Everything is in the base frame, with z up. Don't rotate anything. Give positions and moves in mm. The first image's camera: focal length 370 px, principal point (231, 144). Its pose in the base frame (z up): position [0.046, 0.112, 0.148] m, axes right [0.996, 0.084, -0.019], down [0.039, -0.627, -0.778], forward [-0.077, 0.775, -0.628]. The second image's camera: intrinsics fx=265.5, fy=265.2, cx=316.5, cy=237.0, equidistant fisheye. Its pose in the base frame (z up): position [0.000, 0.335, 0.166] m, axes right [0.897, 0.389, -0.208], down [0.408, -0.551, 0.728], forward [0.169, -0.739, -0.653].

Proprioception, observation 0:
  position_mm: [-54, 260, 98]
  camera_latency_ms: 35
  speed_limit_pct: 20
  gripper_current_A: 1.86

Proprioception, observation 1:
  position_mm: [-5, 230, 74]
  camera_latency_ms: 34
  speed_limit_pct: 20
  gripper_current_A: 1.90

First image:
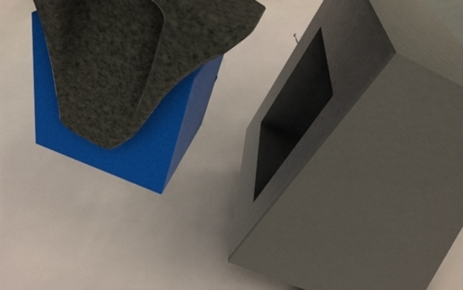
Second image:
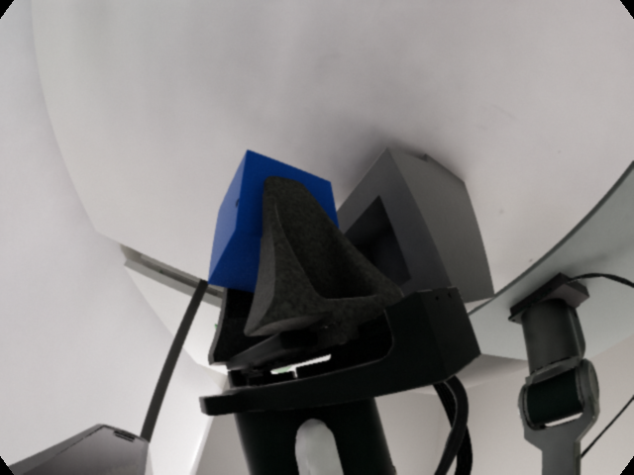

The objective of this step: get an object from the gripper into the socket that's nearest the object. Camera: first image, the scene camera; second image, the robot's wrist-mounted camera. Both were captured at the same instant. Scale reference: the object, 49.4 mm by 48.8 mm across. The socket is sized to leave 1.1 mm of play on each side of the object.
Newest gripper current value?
1.90 A

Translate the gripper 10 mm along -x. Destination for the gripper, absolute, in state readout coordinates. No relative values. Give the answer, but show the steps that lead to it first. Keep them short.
Now at [-5, 230, 74]
Move by [-10, 0, 0]
x: -5 - 10 = -15
y: 230 + 0 = 230
z: 74 + 0 = 74
Final answer: [-15, 230, 74]

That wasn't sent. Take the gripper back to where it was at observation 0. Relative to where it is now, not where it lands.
[-49, 30, 24]
